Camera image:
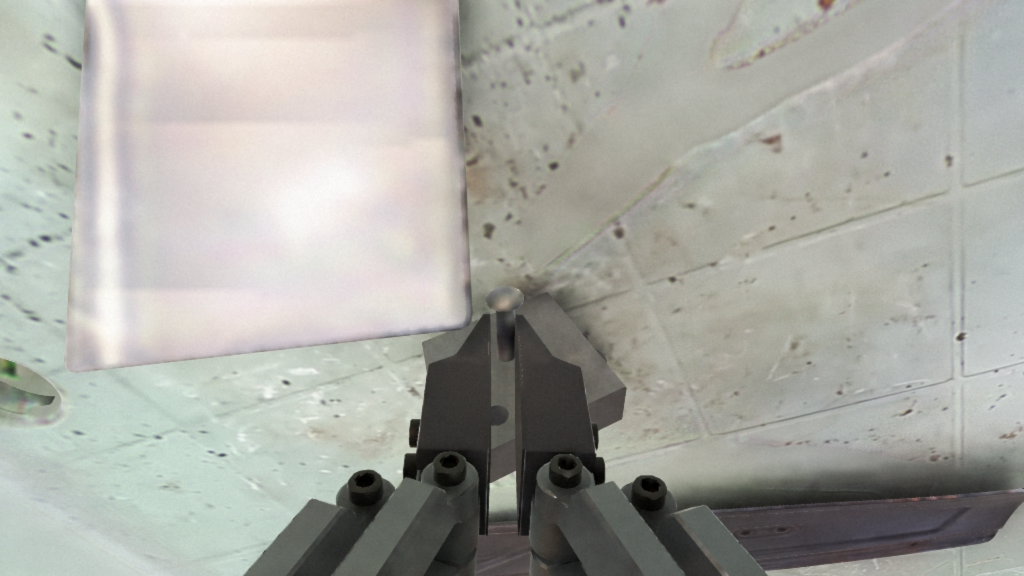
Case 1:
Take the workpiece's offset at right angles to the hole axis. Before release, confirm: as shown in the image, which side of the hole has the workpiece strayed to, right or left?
Right

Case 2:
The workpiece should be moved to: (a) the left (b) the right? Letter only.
a

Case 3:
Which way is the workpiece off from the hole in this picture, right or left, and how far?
Right, 3.6 mm

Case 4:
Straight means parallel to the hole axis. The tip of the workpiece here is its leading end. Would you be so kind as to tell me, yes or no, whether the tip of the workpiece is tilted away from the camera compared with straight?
No

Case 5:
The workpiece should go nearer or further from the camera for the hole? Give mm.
Further, 1.6 mm.
